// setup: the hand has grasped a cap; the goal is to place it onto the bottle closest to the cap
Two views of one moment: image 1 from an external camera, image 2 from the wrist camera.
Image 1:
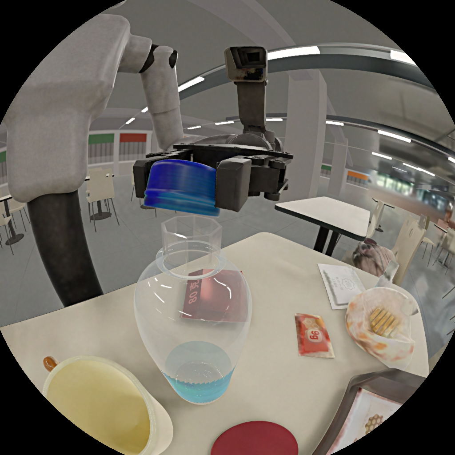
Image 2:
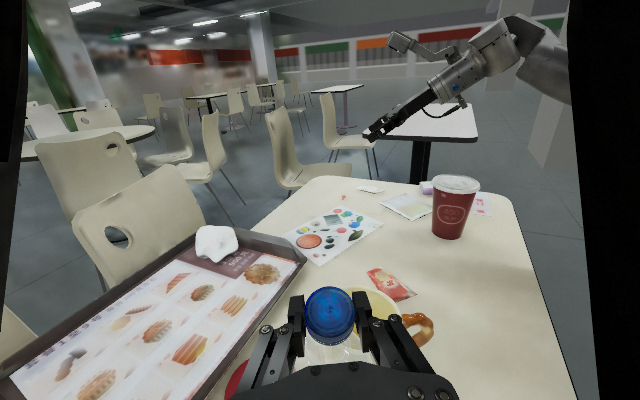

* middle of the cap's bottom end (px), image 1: (181, 211)
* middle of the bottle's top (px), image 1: (190, 224)
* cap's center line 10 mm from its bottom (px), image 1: (185, 187)
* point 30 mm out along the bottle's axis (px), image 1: (193, 151)
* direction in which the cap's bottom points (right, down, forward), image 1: [-0.16, 0.99, 0.05]
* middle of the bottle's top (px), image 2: (325, 329)
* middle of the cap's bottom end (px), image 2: (329, 319)
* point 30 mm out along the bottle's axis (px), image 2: (322, 295)
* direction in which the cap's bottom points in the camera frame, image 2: [0.04, 0.70, 0.72]
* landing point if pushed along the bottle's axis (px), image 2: (330, 325)
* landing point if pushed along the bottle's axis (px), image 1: (181, 225)
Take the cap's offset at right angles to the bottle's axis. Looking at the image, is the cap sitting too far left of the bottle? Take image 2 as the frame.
No
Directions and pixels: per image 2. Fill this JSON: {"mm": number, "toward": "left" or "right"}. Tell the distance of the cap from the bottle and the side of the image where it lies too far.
{"mm": 3.5, "toward": "right"}
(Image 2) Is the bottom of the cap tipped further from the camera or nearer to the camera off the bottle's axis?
further
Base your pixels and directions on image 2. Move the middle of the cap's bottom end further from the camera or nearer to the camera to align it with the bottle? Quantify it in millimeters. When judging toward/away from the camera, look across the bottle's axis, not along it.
2.3 mm nearer
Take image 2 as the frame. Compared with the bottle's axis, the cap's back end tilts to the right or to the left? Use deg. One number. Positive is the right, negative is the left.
0
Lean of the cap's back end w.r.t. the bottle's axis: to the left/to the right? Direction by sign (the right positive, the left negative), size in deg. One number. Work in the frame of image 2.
0
